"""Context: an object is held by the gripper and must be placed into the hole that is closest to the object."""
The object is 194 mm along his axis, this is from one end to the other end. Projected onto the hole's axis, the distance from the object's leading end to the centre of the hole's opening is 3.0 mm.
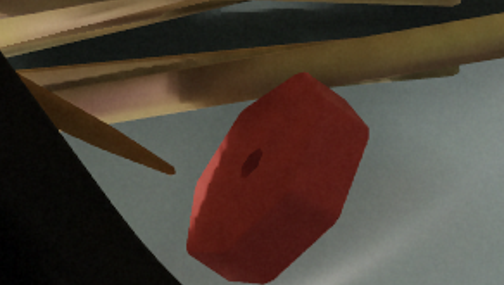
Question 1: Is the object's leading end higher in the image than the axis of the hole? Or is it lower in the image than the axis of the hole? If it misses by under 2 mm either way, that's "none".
lower

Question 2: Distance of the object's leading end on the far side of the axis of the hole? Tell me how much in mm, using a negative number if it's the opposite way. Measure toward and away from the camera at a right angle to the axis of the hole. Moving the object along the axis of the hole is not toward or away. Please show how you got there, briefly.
Leading end at (175,173), hole at (251,163)
Gap along the axis ≈ 3.0 mm
Pushed straight in, it lands at (209,196)
Its miss has a component of 16.0 px to the far side
Scale that way ≈ 5.52 px/mm
Offset = 16.0 / 5.52 = 2.9 mm
Answer: 2.9

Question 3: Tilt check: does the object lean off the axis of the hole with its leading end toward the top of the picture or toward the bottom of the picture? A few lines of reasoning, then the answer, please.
Leading end at (175,173)
10 mm back along its center line: (57,113)
If it were straight, that would be at (61,95)
The difference has a component of 16.2 px toward the bottom of the picture
At about 14.73 px/mm, that's 16.2 / 14.73 = 1.1 mm
Its tail end leans asin(1.1 / 10) = 6° that way, so its leading end points toward the top of the picture
Answer: up
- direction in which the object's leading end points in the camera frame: [0.83, 0.44, 0.34]
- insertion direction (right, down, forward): [0.80, 0.55, 0.23]
